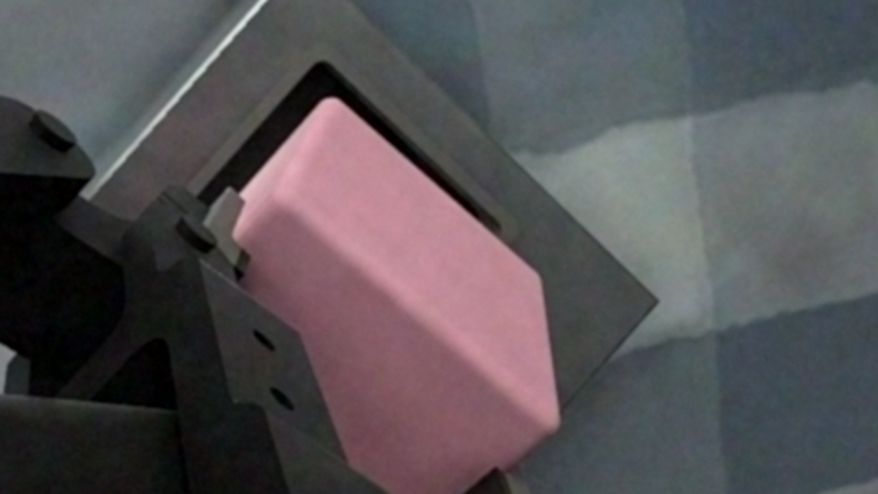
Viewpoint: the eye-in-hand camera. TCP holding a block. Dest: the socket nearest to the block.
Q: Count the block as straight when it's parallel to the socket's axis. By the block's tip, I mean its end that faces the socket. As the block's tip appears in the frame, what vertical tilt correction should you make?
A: Tip tilted down

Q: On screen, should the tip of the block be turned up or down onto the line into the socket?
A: down

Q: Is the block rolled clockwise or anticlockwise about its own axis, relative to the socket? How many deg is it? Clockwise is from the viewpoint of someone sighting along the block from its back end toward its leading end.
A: 3 degrees anticlockwise

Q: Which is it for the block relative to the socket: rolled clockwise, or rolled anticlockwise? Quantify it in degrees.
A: 3 degrees anticlockwise

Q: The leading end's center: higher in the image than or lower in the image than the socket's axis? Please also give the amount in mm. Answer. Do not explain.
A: 2.7 mm lower

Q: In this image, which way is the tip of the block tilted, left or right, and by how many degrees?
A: Right, 19 degrees

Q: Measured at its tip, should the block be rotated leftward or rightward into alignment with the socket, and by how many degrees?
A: Leftward, 19°

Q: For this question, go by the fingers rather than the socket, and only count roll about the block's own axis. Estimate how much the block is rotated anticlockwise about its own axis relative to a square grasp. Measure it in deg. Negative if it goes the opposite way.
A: 1

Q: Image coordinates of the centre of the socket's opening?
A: (329, 245)

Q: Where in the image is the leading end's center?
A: (347, 281)

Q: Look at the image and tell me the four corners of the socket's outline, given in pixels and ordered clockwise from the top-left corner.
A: (321, 54), (506, 229), (336, 420), (137, 262)

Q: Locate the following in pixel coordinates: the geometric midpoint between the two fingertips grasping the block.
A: (321, 363)

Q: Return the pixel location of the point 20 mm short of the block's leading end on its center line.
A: (332, 333)

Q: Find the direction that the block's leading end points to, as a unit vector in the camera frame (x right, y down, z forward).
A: [0.10, -0.35, 0.93]

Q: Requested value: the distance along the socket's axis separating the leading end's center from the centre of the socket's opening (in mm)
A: 16.6

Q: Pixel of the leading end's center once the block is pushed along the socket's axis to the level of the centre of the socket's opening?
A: (328, 258)
